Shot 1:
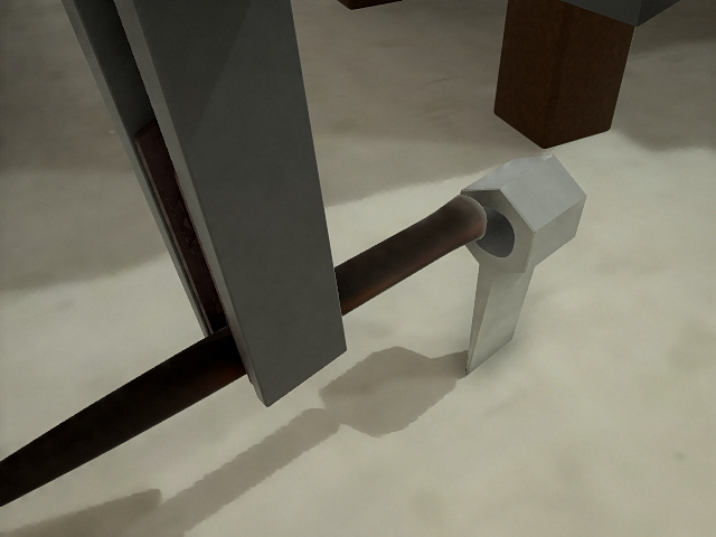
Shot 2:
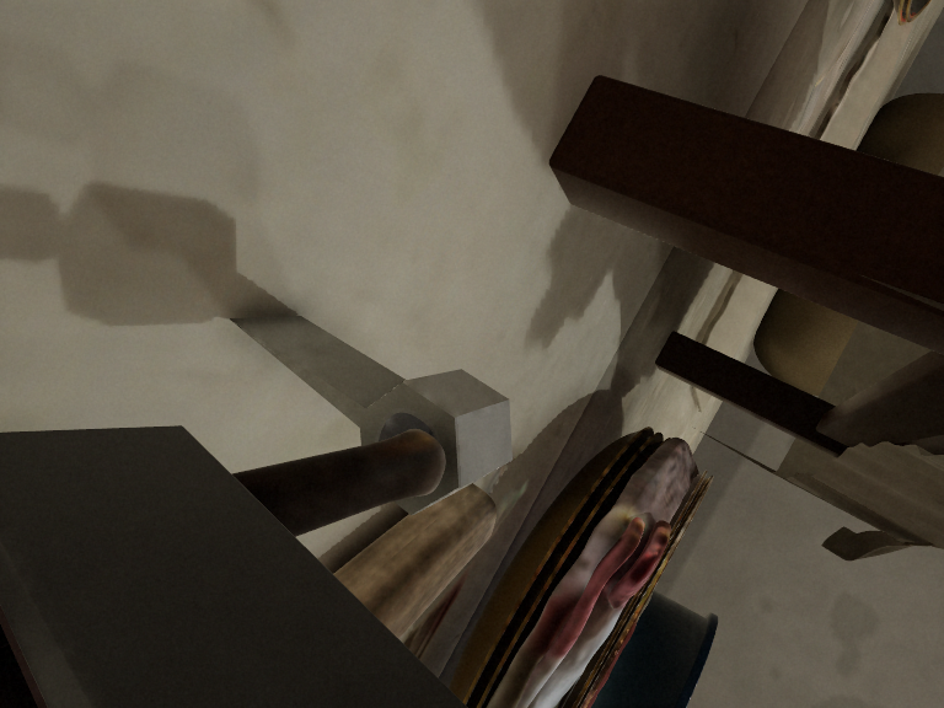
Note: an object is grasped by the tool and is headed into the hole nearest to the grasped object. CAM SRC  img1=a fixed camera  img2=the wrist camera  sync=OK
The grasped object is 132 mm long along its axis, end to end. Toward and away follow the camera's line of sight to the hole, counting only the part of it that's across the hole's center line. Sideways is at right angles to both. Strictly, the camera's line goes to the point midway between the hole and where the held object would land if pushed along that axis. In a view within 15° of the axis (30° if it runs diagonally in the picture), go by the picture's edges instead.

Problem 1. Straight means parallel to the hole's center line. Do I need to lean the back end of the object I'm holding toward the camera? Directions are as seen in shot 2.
No.

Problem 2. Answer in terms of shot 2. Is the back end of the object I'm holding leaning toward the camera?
Yes.

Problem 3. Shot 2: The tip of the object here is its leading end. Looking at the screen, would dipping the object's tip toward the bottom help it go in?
No

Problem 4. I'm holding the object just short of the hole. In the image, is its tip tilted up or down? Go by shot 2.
Down

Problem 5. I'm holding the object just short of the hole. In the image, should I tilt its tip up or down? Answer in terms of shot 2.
Up

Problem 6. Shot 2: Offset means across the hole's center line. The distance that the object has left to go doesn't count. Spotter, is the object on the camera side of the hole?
Yes

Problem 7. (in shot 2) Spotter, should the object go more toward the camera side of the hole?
No

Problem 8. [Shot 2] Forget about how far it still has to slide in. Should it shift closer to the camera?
No

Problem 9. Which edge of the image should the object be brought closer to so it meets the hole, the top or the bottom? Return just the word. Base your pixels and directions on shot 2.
top
